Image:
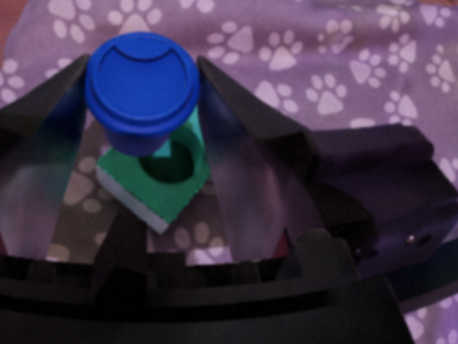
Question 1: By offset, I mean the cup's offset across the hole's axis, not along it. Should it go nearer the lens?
No
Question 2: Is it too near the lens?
Yes
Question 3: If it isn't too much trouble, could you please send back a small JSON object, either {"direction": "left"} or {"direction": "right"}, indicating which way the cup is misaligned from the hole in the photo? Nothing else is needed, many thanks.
{"direction": "left"}
